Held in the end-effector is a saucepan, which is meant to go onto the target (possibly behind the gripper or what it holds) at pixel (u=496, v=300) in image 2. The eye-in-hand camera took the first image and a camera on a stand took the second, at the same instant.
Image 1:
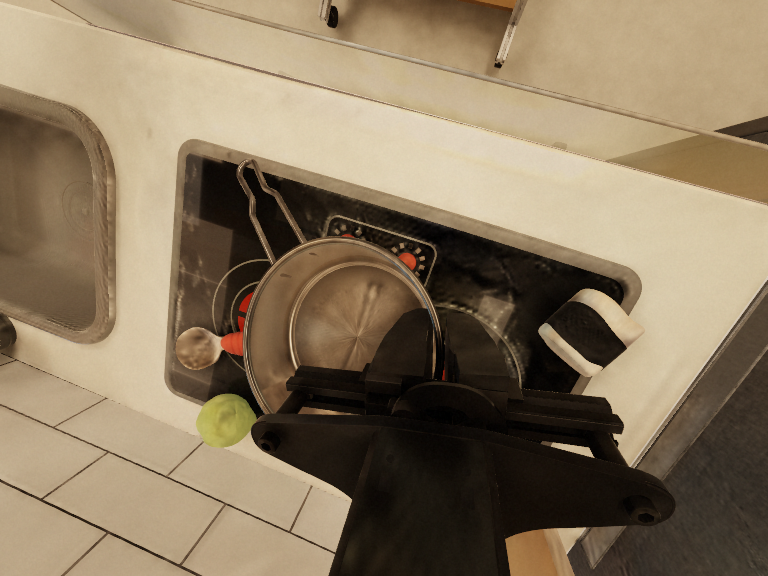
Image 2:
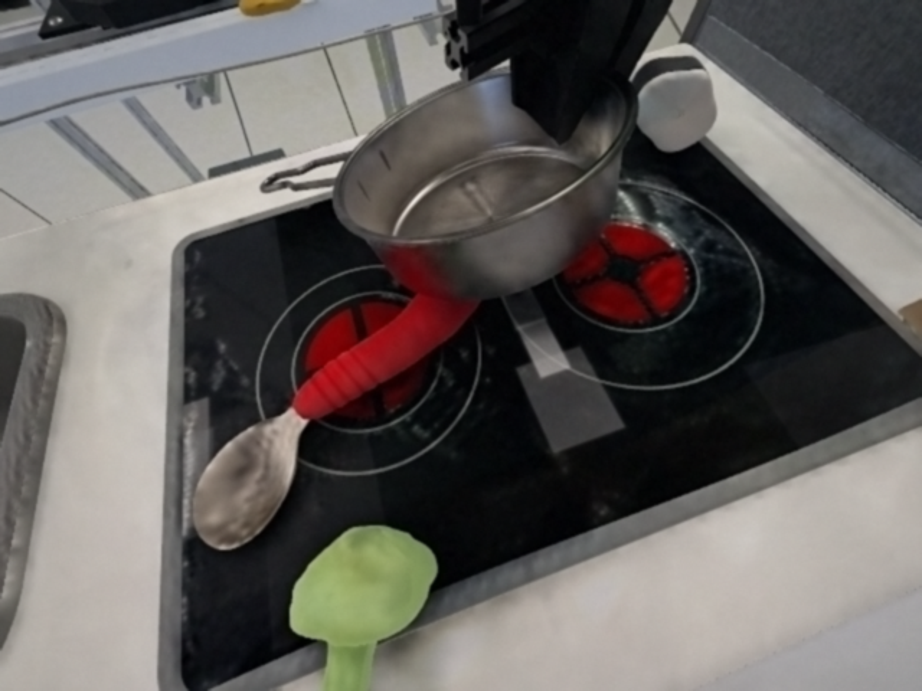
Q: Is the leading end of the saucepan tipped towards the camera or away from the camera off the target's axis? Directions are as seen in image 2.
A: Towards
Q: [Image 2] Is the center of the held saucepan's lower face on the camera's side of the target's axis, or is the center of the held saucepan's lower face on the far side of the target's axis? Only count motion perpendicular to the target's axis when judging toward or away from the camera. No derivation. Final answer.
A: Far side
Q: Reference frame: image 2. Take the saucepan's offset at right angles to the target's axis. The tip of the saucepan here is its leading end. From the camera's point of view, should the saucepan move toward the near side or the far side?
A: Toward the near side.
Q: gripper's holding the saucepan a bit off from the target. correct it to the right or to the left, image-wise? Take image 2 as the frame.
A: to the right
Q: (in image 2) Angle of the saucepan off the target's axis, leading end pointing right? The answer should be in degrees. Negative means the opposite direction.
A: 14
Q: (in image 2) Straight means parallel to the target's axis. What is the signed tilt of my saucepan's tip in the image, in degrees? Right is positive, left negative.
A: 14°
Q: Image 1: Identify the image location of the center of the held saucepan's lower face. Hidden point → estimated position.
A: (358, 336)
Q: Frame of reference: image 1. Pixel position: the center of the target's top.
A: (351, 347)
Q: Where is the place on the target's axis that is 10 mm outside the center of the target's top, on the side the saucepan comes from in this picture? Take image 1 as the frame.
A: (347, 354)
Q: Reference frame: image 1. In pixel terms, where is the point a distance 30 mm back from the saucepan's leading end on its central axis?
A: (334, 346)
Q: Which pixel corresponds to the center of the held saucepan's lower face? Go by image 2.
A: (490, 217)
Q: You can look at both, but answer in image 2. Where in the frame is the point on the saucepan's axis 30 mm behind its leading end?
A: (469, 141)
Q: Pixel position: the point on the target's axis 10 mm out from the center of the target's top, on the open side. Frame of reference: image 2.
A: (497, 286)
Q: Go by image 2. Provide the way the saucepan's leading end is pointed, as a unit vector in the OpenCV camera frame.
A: [0.30, 0.54, 0.79]
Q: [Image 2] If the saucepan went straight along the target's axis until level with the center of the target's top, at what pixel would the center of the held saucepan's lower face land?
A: (490, 258)
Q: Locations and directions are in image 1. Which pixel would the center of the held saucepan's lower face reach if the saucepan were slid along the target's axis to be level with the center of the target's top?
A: (368, 321)
